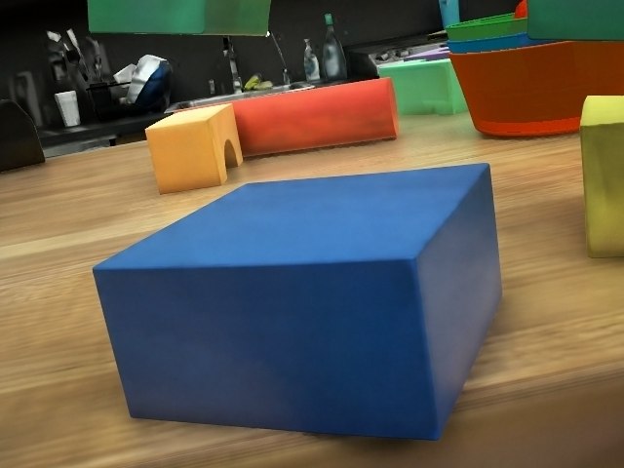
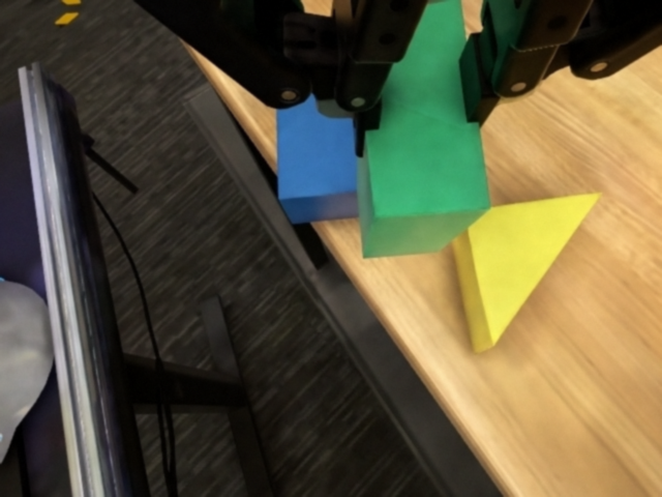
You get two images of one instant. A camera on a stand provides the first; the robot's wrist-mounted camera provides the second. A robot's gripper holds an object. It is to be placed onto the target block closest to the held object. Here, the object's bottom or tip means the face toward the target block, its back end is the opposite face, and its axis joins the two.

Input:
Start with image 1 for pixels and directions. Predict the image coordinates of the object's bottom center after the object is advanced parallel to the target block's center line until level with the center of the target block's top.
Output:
(394, 177)

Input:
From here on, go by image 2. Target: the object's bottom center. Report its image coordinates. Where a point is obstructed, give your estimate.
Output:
(385, 111)

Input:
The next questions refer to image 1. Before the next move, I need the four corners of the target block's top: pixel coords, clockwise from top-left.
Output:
(84, 268), (245, 181), (493, 161), (417, 259)

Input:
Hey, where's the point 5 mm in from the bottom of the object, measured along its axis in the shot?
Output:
(375, 17)

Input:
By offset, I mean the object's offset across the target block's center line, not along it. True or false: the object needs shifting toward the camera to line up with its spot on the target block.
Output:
True

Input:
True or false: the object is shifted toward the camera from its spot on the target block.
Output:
False

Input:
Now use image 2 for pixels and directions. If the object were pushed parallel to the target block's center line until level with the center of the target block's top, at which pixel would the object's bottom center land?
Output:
(386, 151)

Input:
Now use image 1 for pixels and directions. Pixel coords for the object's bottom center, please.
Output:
(374, 37)

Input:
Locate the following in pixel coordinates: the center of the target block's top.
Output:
(308, 210)

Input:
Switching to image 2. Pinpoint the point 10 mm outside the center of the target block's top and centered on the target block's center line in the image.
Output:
(334, 128)

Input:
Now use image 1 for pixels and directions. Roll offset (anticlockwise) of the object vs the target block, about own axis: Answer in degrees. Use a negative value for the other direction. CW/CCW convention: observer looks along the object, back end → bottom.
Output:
0

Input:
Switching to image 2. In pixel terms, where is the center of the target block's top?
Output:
(336, 138)

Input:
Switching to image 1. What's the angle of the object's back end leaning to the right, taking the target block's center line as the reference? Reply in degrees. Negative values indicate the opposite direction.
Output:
10

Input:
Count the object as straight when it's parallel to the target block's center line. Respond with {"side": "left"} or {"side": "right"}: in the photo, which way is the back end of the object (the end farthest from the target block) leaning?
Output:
{"side": "right"}

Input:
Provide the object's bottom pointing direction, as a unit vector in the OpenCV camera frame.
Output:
[-0.02, 0.97, 0.25]

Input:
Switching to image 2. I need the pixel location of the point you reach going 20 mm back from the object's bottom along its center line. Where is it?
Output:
(389, 90)

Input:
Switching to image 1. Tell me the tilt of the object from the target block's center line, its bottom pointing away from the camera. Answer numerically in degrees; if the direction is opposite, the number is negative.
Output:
-1

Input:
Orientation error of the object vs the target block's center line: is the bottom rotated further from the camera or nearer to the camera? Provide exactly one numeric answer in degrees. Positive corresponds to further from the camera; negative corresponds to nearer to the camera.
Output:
-1
